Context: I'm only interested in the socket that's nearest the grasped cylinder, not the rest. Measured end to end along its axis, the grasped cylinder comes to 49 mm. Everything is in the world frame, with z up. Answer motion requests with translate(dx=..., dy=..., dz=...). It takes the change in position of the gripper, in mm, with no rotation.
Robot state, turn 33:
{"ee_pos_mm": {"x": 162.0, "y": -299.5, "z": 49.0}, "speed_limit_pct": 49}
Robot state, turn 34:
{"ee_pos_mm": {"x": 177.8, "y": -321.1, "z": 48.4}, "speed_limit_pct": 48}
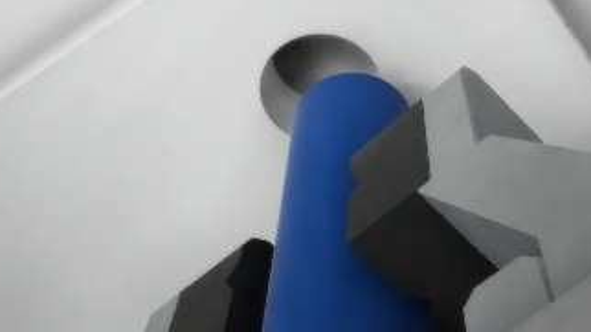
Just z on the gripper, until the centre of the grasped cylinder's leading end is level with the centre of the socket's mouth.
translate(dx=0.0, dy=0.0, dz=-6.3)
